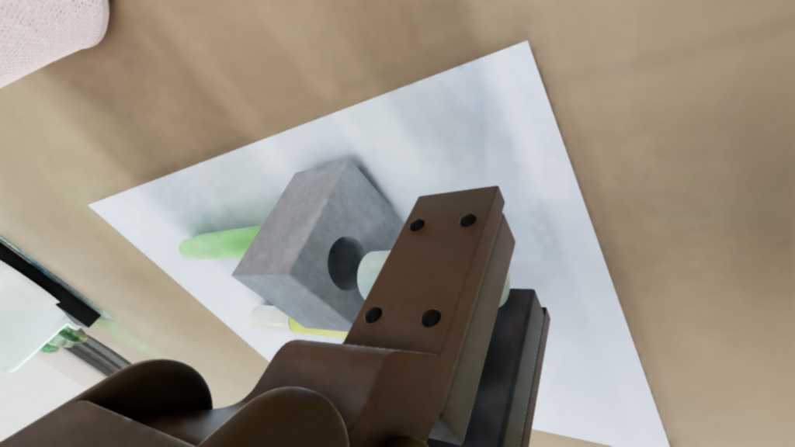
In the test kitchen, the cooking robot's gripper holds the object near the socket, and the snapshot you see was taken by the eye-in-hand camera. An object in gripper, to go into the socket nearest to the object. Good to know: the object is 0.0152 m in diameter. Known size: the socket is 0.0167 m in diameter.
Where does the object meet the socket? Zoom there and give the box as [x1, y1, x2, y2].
[280, 220, 420, 360]
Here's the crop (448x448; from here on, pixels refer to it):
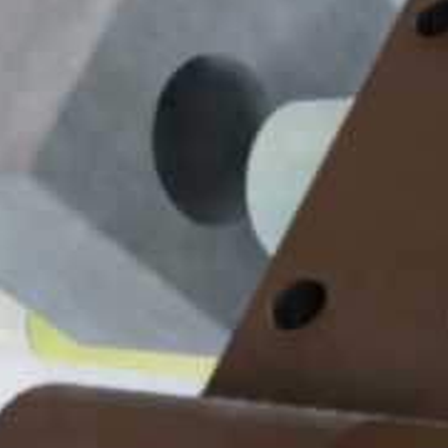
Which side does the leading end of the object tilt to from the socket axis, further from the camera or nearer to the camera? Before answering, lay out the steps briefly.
Leading end at (298,184)
10 mm back along its center line: (389,183)
If it were straight, that would be at (385,183)
The difference has a component of 4.1 px further from the camera
At about 7.11 px/mm, that's 4.1 / 7.11 = 0.6 mm
Its tail end leans asin(0.6 / 10) = 3° that way, so its leading end points nearer to the camera
Answer: Nearer
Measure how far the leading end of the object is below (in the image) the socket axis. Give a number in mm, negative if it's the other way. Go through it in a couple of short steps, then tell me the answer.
Leading end at (298,184), socket at (217,139)
Gap along the axis ≈ 10.2 mm
Pushed straight in, it lands at (219,186)
Its miss has a component of 46.6 px toward the bottom of the picture
Scale that way ≈ 10.43 px/mm
Offset = 46.6 / 10.43 = 4.5 mm
Answer: 4.5
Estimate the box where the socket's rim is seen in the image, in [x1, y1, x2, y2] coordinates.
[152, 53, 276, 226]
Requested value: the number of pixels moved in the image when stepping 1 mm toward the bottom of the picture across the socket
10.4
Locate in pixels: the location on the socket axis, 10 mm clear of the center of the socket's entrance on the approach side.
(295,136)
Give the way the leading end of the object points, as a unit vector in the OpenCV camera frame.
[-0.82, 0.08, 0.57]
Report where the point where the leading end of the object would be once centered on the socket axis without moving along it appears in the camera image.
(297,135)
